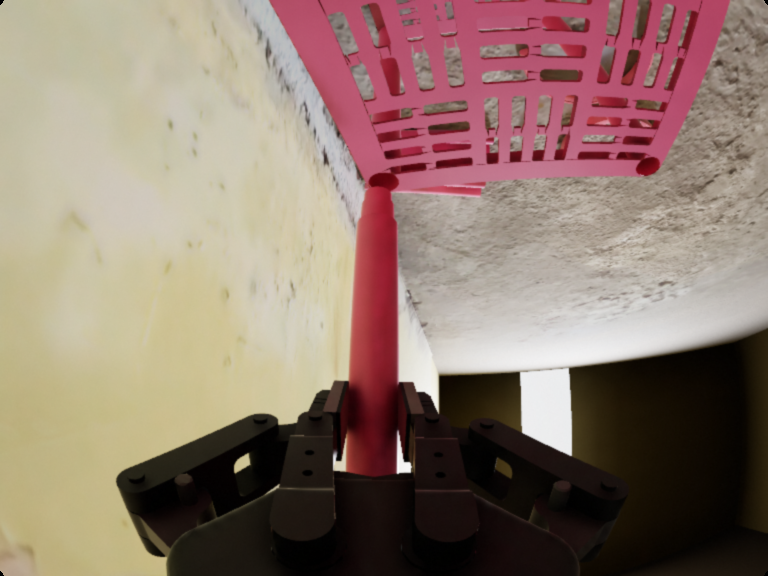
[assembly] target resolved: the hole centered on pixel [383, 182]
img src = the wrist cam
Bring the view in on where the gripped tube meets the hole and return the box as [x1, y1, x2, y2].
[270, 110, 450, 290]
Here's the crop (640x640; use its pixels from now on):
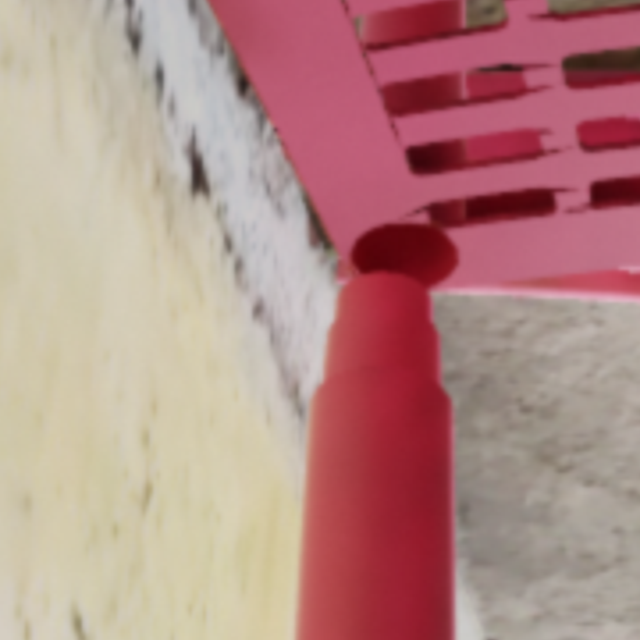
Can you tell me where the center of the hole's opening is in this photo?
(404, 256)
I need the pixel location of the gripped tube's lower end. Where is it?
(384, 305)
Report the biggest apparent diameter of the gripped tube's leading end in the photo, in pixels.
98
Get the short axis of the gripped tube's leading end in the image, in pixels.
65
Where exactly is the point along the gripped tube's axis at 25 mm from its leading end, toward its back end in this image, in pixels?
(381, 413)
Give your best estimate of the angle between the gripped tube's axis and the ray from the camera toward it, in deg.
48
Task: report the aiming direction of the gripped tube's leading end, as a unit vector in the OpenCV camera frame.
[0.01, -0.90, 0.44]
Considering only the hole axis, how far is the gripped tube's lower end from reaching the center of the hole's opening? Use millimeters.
20 mm
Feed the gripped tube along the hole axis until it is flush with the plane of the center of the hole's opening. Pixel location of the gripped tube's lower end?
(387, 225)
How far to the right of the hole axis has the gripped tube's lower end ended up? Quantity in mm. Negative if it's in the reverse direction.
-4
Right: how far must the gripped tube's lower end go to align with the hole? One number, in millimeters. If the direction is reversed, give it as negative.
4
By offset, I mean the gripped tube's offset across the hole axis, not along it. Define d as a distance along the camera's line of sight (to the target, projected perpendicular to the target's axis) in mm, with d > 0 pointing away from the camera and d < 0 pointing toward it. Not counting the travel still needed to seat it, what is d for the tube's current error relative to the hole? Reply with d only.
-9
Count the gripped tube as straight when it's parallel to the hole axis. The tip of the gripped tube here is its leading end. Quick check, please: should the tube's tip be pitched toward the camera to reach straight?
Yes
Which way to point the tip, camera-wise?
Toward the camera.
